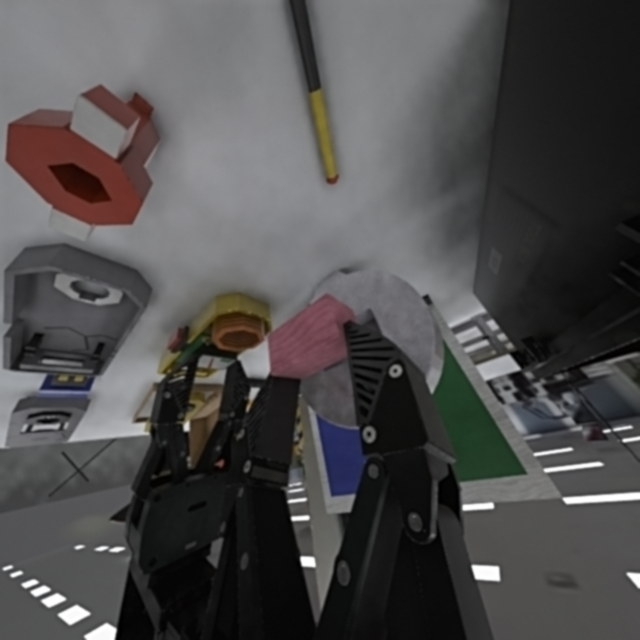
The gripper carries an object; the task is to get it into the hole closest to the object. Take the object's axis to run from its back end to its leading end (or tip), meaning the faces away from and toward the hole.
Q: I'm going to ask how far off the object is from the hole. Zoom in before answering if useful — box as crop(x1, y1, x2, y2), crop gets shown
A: crop(280, 270, 440, 430)
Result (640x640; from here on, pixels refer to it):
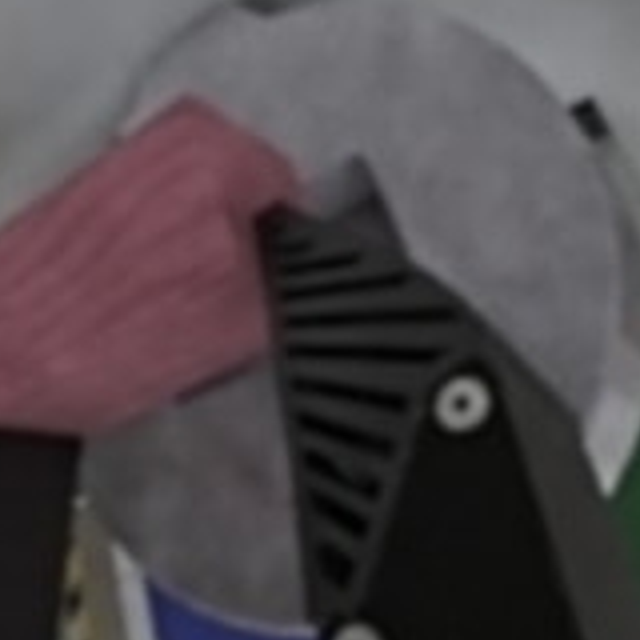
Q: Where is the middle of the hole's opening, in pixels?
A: [266, 282]
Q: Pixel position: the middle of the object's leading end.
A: [186, 300]
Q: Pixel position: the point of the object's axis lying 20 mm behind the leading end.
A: [121, 278]
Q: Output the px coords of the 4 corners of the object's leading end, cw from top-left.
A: [64, 294], [291, 153], [350, 309], [89, 438]
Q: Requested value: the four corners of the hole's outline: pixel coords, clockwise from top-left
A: [144, 278], [362, 149], [424, 288], [175, 408]
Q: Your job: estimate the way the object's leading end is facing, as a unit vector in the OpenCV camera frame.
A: [0.63, 0.29, 0.72]
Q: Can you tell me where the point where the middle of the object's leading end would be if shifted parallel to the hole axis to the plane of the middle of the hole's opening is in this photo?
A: [258, 326]
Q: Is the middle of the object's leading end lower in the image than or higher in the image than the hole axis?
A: Lower
